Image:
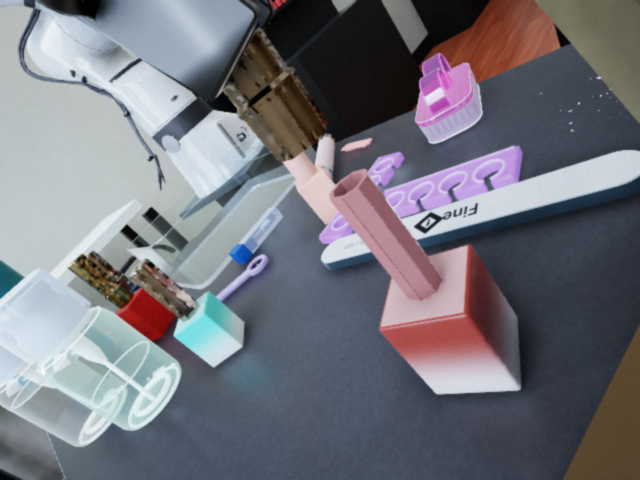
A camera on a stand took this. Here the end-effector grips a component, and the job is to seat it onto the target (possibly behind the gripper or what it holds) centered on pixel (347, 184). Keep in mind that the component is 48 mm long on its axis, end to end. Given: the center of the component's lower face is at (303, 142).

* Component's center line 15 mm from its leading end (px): (268, 94)
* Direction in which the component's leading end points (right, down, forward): [0.58, 0.70, 0.42]
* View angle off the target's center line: 69 deg
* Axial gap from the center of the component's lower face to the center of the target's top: 17 mm
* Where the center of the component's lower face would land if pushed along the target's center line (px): (339, 189)

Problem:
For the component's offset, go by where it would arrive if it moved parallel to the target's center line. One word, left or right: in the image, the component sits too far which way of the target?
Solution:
left

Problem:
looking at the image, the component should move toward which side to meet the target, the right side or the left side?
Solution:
the right side

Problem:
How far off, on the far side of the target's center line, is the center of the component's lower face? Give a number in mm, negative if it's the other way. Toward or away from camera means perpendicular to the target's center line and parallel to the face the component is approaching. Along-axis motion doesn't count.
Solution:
1
